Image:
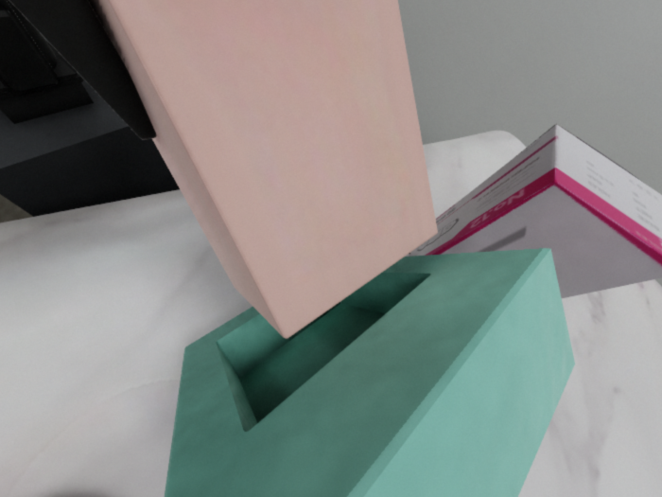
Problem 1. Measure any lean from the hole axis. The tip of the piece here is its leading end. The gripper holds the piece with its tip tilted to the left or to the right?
The tip is tilted to the left.
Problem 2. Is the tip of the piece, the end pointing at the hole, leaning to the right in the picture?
No
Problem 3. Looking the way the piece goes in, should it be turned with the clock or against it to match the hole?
Against it
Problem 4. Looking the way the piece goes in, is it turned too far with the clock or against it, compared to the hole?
With it
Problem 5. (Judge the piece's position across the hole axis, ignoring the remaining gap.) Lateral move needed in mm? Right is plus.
-12.9 mm
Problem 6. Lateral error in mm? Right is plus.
12.9 mm
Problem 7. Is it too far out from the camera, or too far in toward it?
Too far out from the camera, 9.4 mm.
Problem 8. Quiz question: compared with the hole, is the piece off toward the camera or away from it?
Away from it
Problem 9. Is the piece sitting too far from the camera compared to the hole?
Yes
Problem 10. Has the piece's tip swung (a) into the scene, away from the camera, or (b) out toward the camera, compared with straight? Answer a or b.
a
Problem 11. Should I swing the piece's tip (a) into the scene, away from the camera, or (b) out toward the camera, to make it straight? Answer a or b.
b
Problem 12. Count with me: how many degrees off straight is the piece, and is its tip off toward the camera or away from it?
7 degrees, away from the camera.
